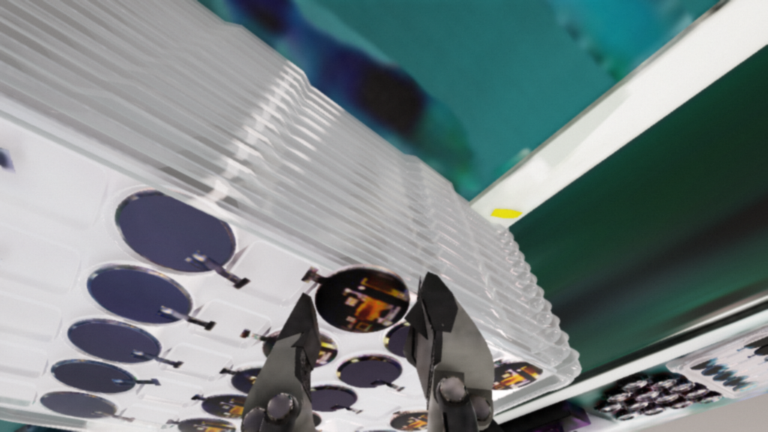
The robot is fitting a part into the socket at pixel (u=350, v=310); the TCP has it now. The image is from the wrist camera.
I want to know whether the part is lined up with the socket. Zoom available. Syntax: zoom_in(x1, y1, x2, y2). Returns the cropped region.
zoom_in(240, 190, 460, 410)
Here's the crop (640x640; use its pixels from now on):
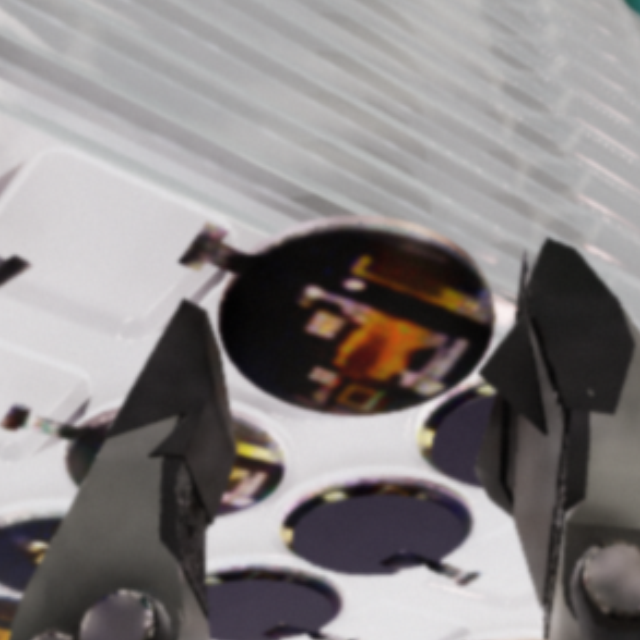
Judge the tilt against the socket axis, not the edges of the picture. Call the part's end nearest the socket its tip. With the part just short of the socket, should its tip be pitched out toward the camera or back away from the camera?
Out toward the camera
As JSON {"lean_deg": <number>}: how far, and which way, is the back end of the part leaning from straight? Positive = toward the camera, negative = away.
{"lean_deg": 5.4}
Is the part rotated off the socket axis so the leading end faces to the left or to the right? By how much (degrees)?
Right, 1.3 degrees
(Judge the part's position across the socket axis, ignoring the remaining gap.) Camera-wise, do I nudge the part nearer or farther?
farther
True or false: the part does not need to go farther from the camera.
False
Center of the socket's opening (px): (322, 349)
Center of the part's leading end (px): (357, 315)
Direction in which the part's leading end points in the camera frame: [-0.04, -0.55, 0.84]
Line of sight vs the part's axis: 47.9 degrees
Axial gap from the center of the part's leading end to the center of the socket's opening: 7 mm
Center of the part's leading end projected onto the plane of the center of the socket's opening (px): (357, 283)
